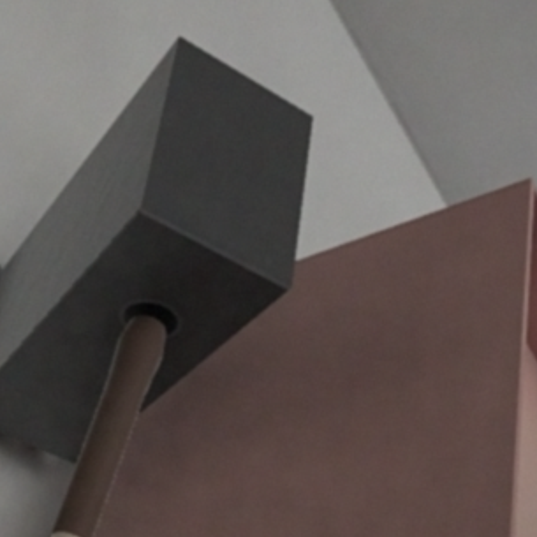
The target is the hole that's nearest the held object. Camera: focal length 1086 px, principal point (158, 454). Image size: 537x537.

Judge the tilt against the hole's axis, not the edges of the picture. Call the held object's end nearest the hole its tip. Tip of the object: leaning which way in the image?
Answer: Right

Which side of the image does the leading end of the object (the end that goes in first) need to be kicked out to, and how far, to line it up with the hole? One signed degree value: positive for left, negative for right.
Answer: 7°

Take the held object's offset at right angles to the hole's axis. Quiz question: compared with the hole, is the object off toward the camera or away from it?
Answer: Toward it

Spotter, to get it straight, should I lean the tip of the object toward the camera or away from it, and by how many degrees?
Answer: Toward the camera, 2°

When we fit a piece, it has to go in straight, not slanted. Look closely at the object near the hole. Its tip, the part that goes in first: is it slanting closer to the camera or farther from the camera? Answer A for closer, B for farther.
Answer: B
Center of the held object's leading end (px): (147, 328)
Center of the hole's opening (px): (150, 319)
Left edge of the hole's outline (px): (123, 314)
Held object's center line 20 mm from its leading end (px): (115, 415)
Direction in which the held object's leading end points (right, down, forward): [0.27, -0.80, 0.53]
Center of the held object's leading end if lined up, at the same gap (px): (146, 338)
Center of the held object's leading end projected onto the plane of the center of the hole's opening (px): (151, 309)
